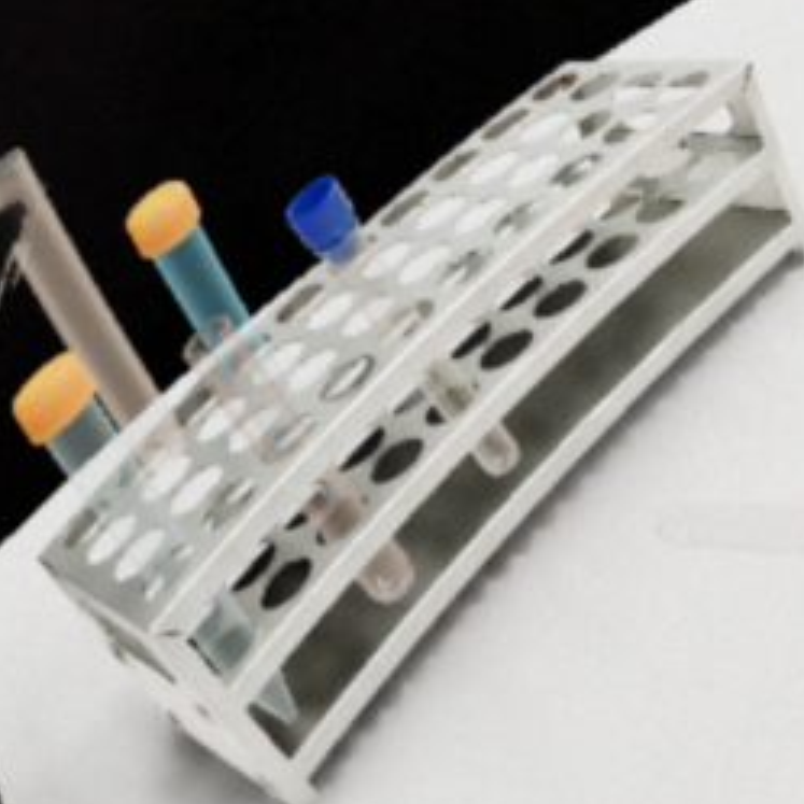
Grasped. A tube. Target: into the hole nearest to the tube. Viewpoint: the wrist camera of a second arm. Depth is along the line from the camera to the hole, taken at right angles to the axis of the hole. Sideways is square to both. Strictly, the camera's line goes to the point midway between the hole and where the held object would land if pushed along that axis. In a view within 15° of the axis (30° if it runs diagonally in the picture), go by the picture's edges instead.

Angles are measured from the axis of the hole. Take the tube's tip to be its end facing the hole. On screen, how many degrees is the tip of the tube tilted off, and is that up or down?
2°, down
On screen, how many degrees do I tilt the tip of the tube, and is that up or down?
2°, up
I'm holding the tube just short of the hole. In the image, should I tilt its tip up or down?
Up
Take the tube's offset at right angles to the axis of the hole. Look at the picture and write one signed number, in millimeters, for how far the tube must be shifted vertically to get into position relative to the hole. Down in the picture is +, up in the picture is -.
+3.8 mm
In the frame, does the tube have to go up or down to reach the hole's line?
It has to go down in the frame.
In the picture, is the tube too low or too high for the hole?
It's too high in the picture.
